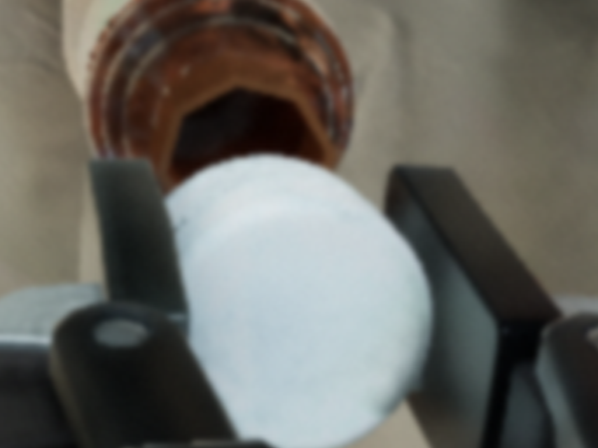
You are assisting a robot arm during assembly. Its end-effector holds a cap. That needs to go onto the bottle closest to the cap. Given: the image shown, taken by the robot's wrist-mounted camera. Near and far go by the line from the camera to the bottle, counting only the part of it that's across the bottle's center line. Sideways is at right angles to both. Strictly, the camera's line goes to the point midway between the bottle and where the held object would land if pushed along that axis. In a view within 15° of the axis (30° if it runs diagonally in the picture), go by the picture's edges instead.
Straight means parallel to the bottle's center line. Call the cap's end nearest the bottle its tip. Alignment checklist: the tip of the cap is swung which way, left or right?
left

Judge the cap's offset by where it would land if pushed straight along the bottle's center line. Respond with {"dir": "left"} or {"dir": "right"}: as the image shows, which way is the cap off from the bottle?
{"dir": "left"}

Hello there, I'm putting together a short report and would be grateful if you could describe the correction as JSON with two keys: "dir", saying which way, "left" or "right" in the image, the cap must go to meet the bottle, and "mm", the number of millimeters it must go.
{"dir": "right", "mm": 4.0}

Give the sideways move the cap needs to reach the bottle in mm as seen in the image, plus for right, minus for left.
+4.0 mm

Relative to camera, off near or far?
Far

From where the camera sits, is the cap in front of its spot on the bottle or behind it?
behind
